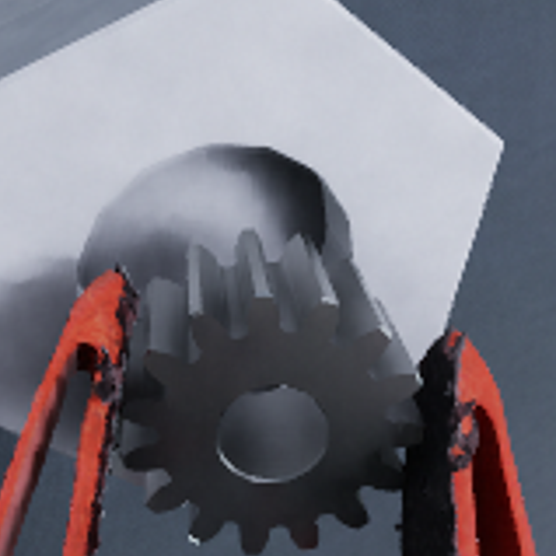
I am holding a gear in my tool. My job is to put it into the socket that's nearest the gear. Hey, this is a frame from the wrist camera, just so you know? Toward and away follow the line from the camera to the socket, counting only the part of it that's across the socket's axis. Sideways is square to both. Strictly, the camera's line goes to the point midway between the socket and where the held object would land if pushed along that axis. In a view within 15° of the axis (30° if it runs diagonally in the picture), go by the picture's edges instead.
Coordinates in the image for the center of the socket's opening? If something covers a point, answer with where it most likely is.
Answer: [218, 279]
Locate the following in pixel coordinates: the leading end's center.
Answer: [256, 351]
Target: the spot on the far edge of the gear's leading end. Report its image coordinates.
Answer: [299, 453]
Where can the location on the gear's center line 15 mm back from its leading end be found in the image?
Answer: [265, 397]
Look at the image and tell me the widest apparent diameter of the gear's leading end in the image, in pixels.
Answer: 261 px
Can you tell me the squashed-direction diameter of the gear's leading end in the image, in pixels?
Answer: 230 px
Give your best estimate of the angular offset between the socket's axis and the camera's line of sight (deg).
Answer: 32°
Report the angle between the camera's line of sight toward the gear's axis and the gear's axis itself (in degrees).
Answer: 27°
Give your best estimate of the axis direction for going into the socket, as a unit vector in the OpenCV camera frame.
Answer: [-0.18, -0.55, 0.82]
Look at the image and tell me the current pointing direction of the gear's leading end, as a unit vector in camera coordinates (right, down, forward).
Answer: [-0.01, -0.45, 0.89]
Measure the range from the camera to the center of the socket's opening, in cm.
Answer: 14.0 cm
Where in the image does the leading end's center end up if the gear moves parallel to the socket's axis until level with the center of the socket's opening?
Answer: [249, 335]
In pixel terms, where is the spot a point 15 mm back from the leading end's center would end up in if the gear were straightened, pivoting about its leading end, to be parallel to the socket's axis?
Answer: [281, 407]
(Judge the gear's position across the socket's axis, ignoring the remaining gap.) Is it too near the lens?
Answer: No
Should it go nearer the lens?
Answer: Yes
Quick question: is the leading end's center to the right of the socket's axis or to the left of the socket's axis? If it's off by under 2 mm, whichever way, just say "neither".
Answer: neither
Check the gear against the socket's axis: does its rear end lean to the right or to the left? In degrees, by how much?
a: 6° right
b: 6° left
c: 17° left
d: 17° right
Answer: b
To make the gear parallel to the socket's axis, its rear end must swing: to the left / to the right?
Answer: right
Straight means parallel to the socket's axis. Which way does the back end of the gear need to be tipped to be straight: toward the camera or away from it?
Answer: The back end needs to be tipped away from the camera.
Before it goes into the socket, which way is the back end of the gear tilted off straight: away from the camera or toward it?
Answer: The back end is tilted 10° toward the camera.
